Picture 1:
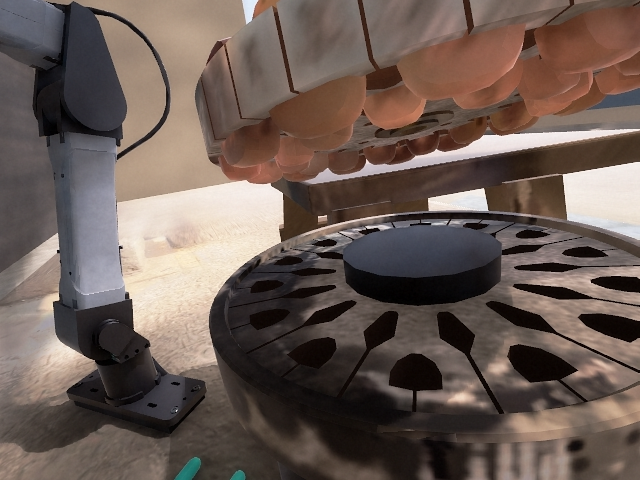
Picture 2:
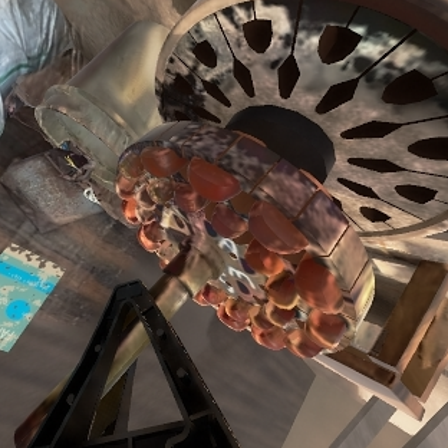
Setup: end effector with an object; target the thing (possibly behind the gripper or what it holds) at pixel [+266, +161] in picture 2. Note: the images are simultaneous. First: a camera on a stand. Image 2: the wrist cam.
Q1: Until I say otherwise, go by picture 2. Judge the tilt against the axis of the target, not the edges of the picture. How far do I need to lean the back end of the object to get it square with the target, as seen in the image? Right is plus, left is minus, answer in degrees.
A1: 8°
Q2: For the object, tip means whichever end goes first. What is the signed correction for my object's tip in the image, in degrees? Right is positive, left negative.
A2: -8°
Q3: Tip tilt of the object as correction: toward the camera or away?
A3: As correction, the tip should be tilted 10° toward the camera.
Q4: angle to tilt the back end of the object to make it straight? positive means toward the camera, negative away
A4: -10°
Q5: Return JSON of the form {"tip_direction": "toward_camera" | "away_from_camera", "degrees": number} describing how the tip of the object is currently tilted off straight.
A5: {"tip_direction": "away_from_camera", "degrees": 10}
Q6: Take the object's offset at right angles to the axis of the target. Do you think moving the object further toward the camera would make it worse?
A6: No
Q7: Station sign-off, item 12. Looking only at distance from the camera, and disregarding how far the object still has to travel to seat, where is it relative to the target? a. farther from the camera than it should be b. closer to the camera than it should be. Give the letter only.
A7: a
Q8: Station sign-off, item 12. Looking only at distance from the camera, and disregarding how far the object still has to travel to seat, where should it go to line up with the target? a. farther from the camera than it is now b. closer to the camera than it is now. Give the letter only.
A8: b
